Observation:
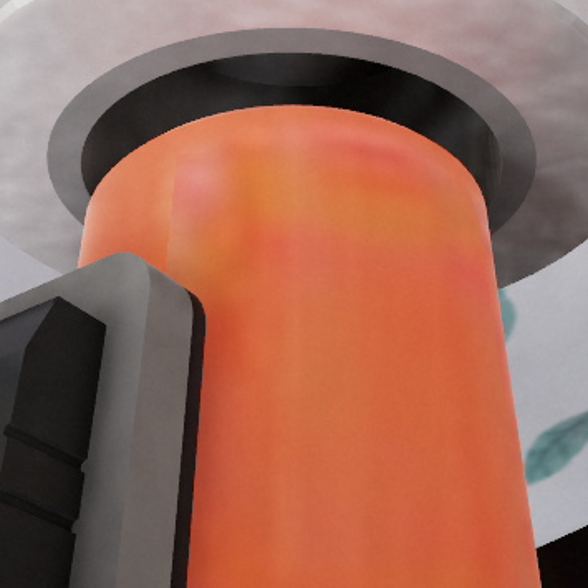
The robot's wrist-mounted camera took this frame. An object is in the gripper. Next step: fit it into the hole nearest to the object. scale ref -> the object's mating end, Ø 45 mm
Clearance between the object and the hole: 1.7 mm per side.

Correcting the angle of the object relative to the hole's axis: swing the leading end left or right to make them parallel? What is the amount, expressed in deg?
right, 1°
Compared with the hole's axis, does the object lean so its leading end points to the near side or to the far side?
far side
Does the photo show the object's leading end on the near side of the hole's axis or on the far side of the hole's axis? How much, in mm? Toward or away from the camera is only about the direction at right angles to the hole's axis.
far side, 0.2 mm
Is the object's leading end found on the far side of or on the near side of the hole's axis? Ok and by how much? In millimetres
far side, 0.2 mm
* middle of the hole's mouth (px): (292, 183)
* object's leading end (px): (286, 229)
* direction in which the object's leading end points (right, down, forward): [-0.02, -0.75, 0.66]
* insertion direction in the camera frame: [0.00, -0.81, 0.58]
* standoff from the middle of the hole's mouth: 6.0 mm
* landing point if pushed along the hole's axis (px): (287, 183)
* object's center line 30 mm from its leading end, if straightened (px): (278, 505)
